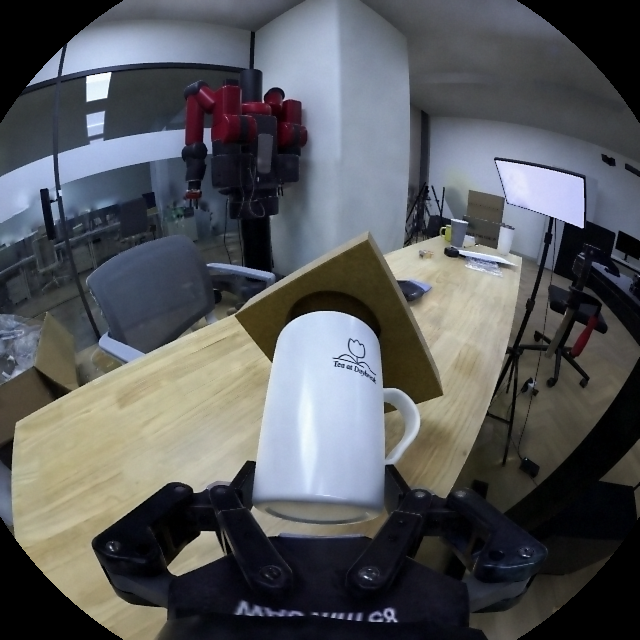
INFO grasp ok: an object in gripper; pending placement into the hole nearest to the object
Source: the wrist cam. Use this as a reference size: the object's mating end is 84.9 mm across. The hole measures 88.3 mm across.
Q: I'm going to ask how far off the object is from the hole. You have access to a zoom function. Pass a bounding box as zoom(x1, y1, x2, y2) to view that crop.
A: zoom(170, 230, 490, 550)
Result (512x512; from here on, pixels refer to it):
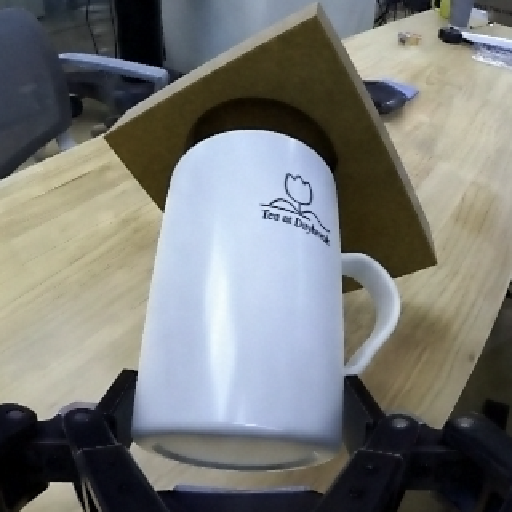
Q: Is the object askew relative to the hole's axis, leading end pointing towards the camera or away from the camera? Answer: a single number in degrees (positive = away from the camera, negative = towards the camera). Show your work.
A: Leading end at (252, 197)
50 mm back along its center line: (248, 276)
If it were straight, that would be at (231, 268)
The difference has a component of 3.8 px away from the camera
At about 1.52 px/mm, that's 3.8 / 1.52 = 2.5 mm
Its tail end leans asin(2.5 / 50) = 3° that way, so its leading end points towards the camera
Answer: -3
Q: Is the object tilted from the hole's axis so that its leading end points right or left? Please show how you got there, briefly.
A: Leading end at (252, 197)
50 mm back along its center line: (248, 276)
If it were straight, that would be at (231, 268)
The difference has a component of 18.4 px right
At about 2.37 px/mm, that's 18.4 / 2.37 = 7.8 mm
Its tail end leans asin(7.8 / 50) = 9° that way, so its leading end points left
Answer: Left
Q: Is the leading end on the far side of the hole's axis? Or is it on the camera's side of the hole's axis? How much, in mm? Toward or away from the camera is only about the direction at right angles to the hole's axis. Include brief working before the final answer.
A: Leading end at (252, 197), hole at (258, 168)
Gap along the axis ≈ 24.8 mm
Pushed straight in, it lands at (260, 170)
Its miss has a component of 0.8 px away from the camera
Scale that way ≈ 1.46 px/mm
Offset = 0.8 / 1.46 = 0.5 mm
Answer: Far side, 0.5 mm
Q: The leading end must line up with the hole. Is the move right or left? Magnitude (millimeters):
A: Left, 1.2 mm
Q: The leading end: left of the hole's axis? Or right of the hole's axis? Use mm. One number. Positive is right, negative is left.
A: 1.2
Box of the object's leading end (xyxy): [170, 128, 335, 249]
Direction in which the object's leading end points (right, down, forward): [0.06, -0.58, 0.81]
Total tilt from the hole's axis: 9 deg
